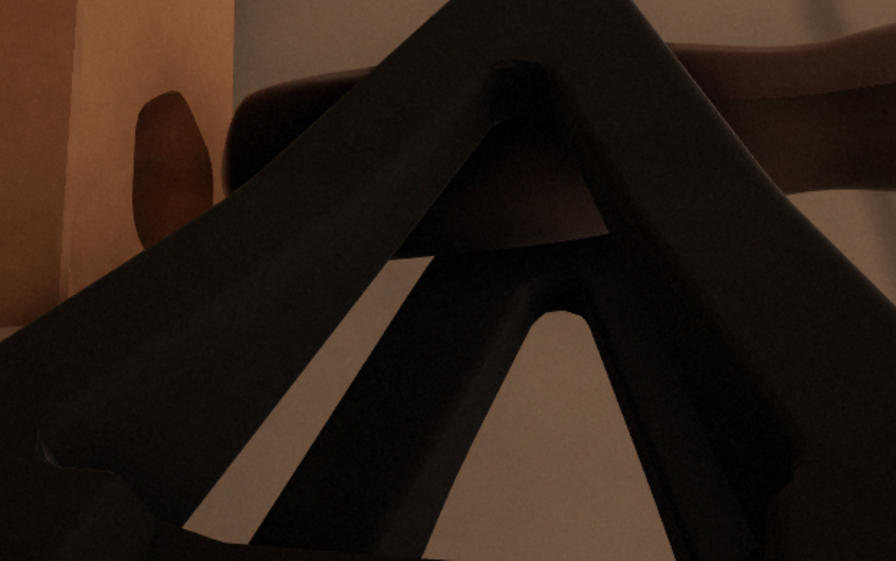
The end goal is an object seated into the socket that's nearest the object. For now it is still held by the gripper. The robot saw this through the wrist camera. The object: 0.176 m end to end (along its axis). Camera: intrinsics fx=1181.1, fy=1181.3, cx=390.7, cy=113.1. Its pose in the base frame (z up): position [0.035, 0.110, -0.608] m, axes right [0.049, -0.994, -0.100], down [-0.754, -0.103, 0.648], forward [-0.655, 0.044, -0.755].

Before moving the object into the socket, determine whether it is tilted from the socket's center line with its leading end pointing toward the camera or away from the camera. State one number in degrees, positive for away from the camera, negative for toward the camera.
-1

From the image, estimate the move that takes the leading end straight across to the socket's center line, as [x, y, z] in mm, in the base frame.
[-1.8, -0.5, -1.3]

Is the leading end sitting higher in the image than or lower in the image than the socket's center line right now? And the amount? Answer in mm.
Higher, 0.5 mm

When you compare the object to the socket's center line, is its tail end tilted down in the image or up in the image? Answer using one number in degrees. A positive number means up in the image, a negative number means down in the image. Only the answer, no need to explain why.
1

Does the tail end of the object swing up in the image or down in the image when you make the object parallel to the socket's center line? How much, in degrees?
Down, 1°

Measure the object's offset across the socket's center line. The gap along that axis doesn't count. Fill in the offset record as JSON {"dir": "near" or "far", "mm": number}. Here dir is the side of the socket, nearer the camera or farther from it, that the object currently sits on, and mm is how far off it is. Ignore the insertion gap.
{"dir": "near", "mm": 2.2}

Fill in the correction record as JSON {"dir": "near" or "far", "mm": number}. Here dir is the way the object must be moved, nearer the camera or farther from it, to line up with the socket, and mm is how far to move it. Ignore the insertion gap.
{"dir": "far", "mm": 2.2}

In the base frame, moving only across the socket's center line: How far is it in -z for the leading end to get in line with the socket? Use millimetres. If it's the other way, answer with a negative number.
1.3
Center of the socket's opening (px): (176, 191)
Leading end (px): (231, 180)
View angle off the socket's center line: 67°
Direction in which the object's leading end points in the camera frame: [-0.97, 0.12, 0.20]
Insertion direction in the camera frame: [-0.97, 0.10, 0.21]
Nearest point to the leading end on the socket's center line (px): (240, 185)
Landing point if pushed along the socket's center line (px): (166, 186)
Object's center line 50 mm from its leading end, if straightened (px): (772, 131)
